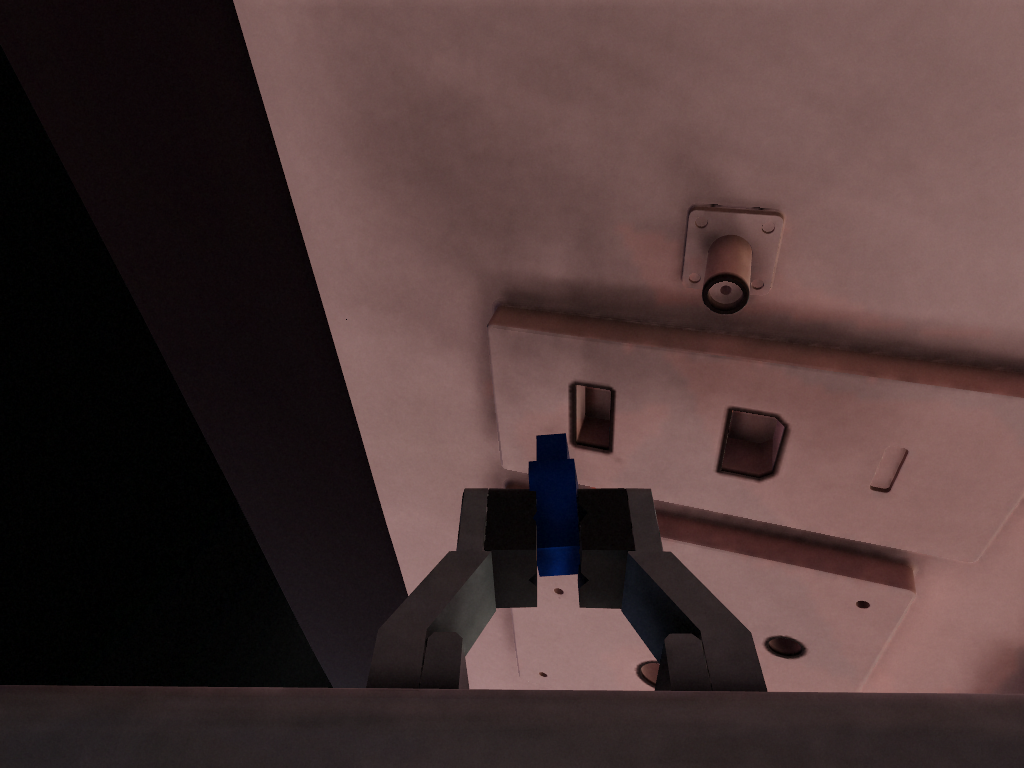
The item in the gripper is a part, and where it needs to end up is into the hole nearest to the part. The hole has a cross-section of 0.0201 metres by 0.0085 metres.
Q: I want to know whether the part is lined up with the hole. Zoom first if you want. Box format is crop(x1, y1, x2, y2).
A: crop(420, 370, 710, 660)
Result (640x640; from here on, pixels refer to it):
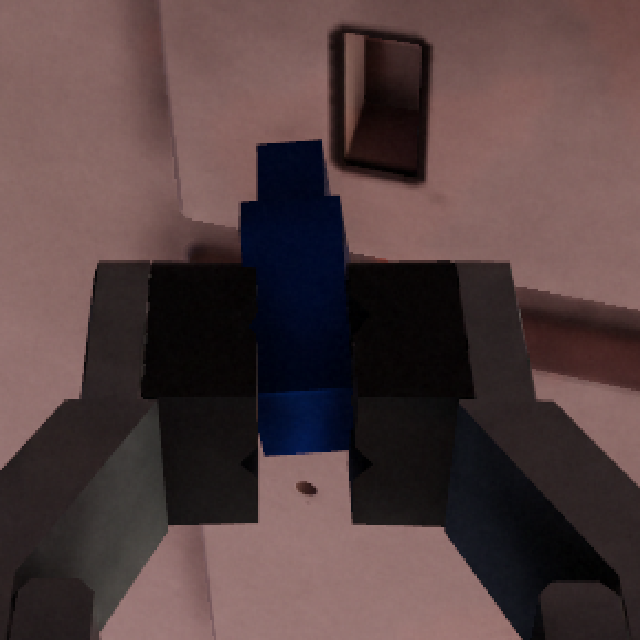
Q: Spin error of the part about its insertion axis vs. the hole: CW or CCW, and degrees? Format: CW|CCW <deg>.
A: CCW 6
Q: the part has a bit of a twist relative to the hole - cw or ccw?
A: ccw
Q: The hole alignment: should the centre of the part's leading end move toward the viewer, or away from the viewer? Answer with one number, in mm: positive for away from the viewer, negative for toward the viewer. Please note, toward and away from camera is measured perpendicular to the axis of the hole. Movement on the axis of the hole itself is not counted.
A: 2.2
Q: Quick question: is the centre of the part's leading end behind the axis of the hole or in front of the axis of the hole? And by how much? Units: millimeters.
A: in front, 2.2 mm
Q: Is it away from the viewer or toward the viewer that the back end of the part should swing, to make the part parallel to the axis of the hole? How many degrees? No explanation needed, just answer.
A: away, 4°
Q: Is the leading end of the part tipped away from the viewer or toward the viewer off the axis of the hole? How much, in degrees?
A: away, 4°
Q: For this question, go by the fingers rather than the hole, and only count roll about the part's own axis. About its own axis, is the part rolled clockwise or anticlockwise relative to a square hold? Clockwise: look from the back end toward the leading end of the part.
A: anticlockwise
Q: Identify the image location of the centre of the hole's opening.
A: [380, 107]
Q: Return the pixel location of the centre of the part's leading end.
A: [300, 203]
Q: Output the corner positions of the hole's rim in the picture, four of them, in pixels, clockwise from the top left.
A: [341, 33], [421, 45], [416, 177], [342, 164]
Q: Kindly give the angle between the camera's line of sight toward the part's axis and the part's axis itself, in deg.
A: 48°
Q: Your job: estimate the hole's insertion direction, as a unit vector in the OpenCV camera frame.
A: [0.30, -0.64, 0.71]
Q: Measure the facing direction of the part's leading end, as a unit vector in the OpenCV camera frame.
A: [0.02, -0.66, 0.75]
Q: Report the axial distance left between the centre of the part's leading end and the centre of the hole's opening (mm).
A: 18.6 mm
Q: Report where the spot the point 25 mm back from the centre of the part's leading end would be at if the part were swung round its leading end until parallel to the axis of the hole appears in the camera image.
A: [227, 406]
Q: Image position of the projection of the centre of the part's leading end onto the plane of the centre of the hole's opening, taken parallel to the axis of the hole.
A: [344, 80]
